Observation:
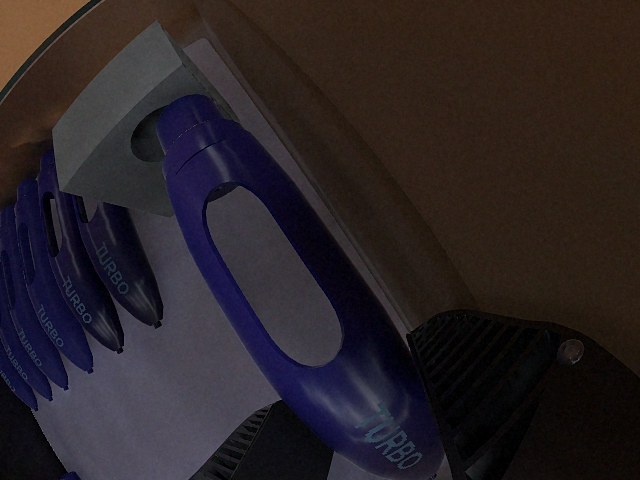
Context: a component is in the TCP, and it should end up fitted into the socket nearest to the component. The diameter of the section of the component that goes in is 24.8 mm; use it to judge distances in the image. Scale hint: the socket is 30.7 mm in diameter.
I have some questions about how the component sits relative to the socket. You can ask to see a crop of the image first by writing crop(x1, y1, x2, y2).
crop(50, 0, 380, 330)
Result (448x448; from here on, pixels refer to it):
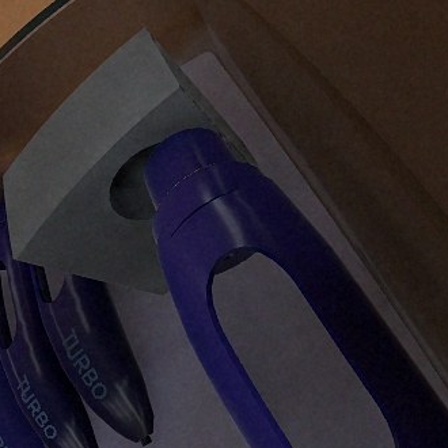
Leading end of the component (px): [184, 161]
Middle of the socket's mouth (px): [159, 182]
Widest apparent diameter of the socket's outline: 107 px
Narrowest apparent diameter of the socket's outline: 68 px
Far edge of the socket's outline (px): [174, 209]
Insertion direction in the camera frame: [-0.56, -0.82, 0.13]
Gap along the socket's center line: 3 mm
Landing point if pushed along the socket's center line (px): [181, 155]
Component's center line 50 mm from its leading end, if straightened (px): [268, 308]

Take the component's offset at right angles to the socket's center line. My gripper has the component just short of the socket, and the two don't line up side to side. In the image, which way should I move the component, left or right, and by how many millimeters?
Left, 9 mm

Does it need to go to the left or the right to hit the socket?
left

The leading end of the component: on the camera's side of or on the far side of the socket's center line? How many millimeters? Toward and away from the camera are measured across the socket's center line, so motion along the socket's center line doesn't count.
Camera's side, 6 mm

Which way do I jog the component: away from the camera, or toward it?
away

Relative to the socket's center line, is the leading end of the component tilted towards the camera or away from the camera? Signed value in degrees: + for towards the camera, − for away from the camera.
-1.1
